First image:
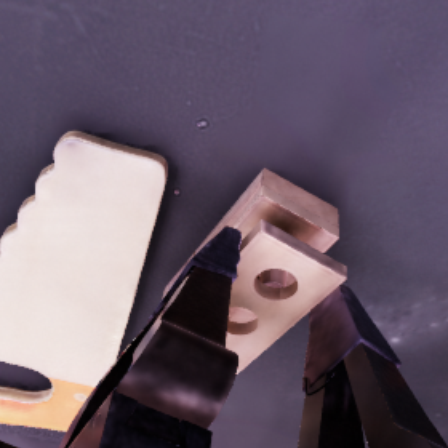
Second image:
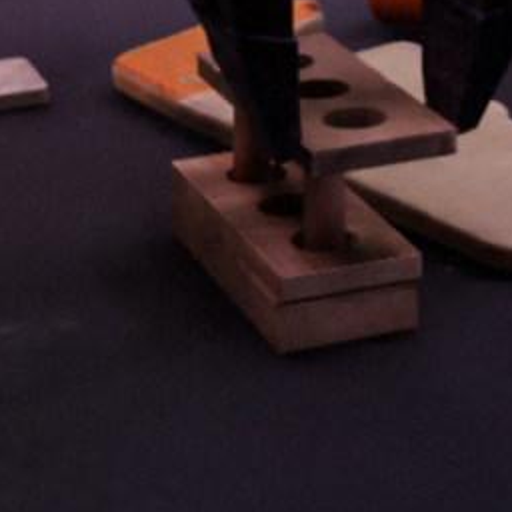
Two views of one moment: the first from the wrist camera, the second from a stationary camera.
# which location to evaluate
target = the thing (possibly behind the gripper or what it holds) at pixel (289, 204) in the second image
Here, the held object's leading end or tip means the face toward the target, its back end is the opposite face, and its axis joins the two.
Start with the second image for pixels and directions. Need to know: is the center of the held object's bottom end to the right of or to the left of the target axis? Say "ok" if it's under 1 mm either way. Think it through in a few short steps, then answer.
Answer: Leading end at (319, 112), target at (289, 204)
Gap along the axis ≈ 21.7 mm
Pushed straight on, it lands at (322, 214)
Its miss has a component of 33.0 px to the right
Scale that way ≈ 4.94 px/mm
Offset = 33.0 / 4.94 = 6.7 mm
Final answer: right

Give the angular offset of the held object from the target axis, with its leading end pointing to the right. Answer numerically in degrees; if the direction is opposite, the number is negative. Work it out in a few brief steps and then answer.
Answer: Leading end at (319, 112)
10 mm back along its center line: (317, 63)
If it were straight, that would be at (318, 64)
The difference has a component of 0.4 px to the left
At about 5.12 px/mm, that's 0.4 / 5.12 = 0.1 mm
Its back end leans asin(0.1 / 10) = 1° that way, so its leading end points to the right
Final answer: 1

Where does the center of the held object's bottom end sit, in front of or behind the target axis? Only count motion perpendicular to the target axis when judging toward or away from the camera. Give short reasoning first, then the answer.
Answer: The second image: leading end at (319, 112), target at (289, 204)
The first image: leading end at (237, 309), target at (240, 281)
Let g be the gap along the axis, d the offset away from the second image's camera, and s the offset to the right in the second image
s ≈ 6.7 mm
In the second image it looks 17.9 mm out along the axis: 0.93 g + 0.37 d = 17.9
In the first image it looks 0.0 mm across the axis (right is positive): -0.74 d - 0.68 s = 0.0
Solving: g = 21.7 mm, d = -6.2 mm
Final answer: in front

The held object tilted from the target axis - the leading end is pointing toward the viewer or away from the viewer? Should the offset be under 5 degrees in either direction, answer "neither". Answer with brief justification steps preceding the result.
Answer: Leading end at (319, 112)
10 mm back along its center line: (317, 63)
If it were straight, that would be at (318, 64)
The difference has a component of 0.2 px away from the viewer
At about 1.6 px/mm, that's 0.2 / 1.6 = 0.1 mm
Its back end leans asin(0.1 / 10) = 1° that way, so its leading end points toward the viewer
Final answer: neither
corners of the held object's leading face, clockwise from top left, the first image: (261, 218), (346, 266), (217, 380), (145, 346)
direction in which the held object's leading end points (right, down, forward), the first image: [0.13, -0.69, 0.71]
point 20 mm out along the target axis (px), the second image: (285, 111)
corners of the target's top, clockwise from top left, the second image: (168, 161), (297, 140), (424, 252), (279, 278)
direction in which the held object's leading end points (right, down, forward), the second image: [0.06, 0.92, 0.39]
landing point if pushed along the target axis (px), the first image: (243, 262)

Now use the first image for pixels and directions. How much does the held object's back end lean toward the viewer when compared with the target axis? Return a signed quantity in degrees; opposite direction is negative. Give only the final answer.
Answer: -1

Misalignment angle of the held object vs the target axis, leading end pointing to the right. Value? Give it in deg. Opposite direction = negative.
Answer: 0
